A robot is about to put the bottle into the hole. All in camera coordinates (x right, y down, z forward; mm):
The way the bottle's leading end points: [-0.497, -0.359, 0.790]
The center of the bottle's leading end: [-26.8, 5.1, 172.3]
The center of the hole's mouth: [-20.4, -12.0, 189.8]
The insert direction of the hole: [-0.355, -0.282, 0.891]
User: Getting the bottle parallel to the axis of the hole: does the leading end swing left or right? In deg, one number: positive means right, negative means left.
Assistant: 9.1
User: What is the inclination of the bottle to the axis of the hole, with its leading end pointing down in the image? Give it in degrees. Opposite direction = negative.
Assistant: -6.0
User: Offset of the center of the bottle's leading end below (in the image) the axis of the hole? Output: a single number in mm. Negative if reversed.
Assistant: 11.0
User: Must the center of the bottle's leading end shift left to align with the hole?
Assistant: no
